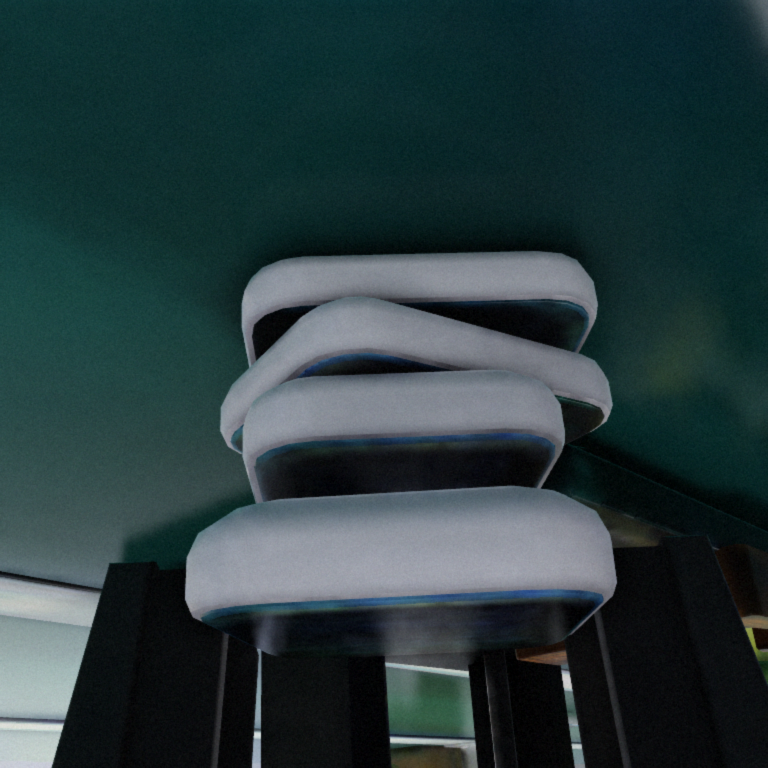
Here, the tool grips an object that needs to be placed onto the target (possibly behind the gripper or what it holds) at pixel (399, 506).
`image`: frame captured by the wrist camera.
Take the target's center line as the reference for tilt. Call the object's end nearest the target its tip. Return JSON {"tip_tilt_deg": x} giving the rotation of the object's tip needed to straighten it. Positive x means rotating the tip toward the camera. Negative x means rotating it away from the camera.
{"tip_tilt_deg": -4}
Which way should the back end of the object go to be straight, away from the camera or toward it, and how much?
Toward the camera, 4 degrees.
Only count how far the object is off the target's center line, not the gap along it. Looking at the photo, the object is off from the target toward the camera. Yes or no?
Yes
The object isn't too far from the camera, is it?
No, it isn't.
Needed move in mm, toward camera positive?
-20 mm
